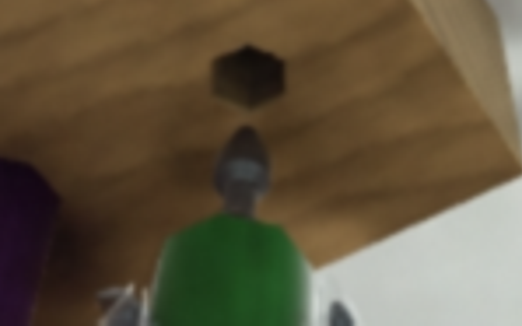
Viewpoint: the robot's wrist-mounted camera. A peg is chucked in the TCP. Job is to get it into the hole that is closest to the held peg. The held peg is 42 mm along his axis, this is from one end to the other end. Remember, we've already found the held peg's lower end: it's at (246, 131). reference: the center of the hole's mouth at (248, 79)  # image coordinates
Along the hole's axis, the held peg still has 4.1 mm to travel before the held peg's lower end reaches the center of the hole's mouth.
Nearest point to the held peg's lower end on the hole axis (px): (246, 110)
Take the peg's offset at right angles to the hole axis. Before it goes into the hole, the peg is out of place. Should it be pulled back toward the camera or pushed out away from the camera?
Pulled back
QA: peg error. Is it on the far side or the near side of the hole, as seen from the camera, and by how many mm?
Far side, 2.3 mm
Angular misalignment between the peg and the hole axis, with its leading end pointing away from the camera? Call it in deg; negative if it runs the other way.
0
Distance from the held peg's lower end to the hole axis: 2.3 mm
